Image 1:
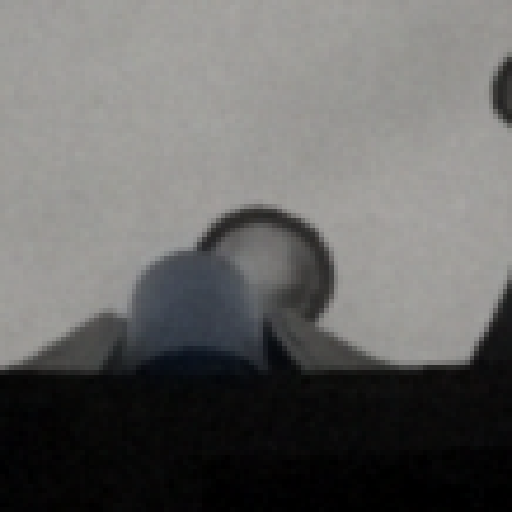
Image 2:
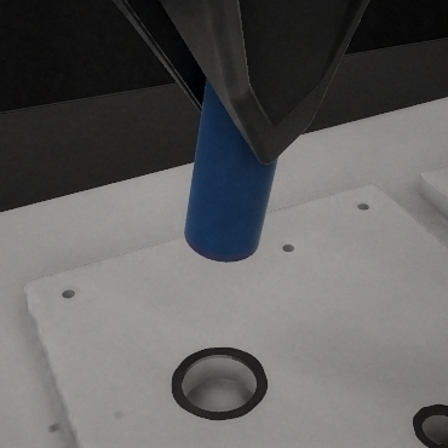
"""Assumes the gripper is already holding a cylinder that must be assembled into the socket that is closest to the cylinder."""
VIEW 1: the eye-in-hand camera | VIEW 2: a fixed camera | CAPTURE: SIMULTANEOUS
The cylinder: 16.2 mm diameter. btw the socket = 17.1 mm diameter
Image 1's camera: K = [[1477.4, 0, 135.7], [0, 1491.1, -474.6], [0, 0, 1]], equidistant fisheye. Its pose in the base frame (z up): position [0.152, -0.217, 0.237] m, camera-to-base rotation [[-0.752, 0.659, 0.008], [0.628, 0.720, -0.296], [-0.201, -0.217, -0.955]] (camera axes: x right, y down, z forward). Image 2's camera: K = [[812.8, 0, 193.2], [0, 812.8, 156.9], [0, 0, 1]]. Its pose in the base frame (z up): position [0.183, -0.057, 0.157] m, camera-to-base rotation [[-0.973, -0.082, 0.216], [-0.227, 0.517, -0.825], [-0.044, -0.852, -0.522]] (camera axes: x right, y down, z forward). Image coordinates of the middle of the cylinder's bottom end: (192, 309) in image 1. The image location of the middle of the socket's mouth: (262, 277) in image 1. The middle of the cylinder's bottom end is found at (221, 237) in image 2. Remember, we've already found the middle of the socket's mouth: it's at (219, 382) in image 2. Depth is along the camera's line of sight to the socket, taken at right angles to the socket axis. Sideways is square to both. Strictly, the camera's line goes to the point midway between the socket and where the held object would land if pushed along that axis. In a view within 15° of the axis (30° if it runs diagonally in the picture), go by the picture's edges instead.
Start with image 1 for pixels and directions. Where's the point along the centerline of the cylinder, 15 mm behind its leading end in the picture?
(193, 337)
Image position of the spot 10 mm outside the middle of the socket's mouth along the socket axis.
(253, 295)
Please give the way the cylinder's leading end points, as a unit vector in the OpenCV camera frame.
[0.03, 0.29, 0.96]
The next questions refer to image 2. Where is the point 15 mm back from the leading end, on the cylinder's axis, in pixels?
(231, 182)
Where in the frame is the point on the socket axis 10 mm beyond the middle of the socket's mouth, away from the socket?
(217, 350)
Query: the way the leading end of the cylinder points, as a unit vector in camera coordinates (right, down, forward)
[-0.12, 0.79, 0.60]
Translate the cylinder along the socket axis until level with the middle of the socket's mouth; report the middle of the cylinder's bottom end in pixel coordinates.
(225, 359)
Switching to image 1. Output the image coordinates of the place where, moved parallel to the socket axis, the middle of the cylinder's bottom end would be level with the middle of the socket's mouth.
(232, 241)
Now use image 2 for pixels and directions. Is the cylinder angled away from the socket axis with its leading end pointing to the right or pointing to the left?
Left
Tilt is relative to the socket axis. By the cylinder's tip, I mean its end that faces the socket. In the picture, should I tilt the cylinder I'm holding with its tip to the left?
No
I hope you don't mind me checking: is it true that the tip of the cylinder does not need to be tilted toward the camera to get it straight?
No
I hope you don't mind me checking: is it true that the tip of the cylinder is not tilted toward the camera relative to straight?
Yes
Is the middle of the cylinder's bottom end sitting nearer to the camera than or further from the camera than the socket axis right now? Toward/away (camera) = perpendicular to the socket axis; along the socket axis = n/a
Further
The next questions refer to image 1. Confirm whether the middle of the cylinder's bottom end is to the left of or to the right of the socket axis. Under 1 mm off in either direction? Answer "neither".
Left
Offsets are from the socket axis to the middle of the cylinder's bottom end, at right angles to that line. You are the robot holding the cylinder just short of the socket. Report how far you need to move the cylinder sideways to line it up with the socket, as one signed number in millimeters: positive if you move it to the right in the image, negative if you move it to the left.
+6.6 mm
